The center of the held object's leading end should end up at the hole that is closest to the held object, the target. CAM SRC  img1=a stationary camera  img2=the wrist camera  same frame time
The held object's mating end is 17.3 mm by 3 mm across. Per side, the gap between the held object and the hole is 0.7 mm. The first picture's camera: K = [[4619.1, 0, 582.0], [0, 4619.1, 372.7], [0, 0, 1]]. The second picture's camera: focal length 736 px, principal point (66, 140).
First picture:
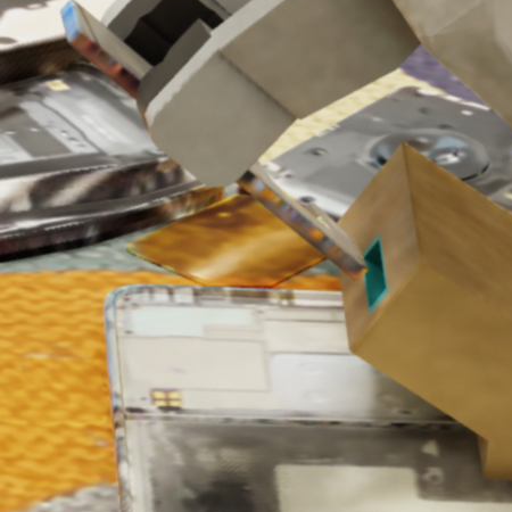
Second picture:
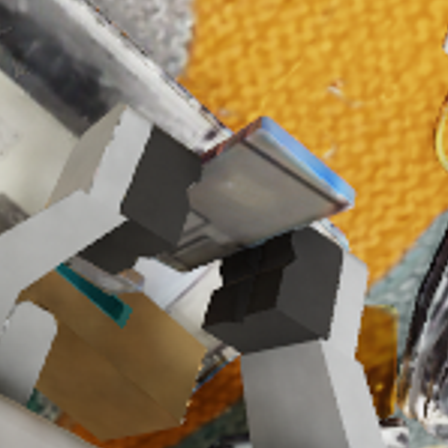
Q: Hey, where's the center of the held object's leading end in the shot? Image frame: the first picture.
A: (359, 263)
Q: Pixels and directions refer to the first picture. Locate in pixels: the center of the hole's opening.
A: (374, 273)
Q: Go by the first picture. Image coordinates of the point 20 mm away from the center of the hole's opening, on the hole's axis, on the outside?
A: (276, 209)
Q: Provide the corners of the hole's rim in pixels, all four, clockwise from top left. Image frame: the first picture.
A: (378, 239), (385, 288), (369, 308), (363, 258)
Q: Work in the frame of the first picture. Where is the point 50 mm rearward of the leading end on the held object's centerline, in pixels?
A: (140, 79)
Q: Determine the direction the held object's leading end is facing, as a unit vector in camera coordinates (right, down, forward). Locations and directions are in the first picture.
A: [0.67, 0.58, 0.46]
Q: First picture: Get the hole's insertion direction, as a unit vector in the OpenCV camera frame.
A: [0.78, 0.51, 0.35]
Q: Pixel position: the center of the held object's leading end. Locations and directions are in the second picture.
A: (84, 273)
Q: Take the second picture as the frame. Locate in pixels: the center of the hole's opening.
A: (89, 286)
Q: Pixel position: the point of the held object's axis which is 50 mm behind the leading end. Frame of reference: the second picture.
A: (238, 199)
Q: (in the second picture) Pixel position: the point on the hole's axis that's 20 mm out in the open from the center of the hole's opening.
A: (150, 258)
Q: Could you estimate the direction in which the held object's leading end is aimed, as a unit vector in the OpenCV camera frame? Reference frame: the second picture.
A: [-0.44, 0.37, 0.82]
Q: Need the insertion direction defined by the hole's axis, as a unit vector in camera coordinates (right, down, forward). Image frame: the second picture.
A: [-0.56, 0.41, 0.72]
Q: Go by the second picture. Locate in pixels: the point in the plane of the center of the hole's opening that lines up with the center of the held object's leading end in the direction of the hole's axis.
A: (72, 279)
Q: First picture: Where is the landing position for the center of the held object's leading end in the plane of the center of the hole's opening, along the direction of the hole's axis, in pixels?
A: (381, 278)
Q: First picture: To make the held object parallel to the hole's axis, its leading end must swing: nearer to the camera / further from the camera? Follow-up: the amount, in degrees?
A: nearer, 7.1 deg
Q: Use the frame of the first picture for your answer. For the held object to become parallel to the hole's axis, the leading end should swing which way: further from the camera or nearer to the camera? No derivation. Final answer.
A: nearer
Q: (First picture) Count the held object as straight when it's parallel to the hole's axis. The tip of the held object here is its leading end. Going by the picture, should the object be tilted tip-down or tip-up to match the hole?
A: tip-up
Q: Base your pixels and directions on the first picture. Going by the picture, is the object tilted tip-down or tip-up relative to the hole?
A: tip-down
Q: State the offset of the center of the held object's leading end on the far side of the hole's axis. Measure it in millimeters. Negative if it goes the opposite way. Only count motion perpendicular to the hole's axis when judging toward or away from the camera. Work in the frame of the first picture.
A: -5
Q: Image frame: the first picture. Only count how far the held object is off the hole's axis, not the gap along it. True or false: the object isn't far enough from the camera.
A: True
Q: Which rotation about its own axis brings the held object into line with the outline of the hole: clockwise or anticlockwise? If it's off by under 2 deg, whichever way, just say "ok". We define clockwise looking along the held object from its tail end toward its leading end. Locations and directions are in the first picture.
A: clockwise
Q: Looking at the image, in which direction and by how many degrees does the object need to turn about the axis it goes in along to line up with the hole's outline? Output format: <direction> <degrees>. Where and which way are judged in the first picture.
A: clockwise 7.3
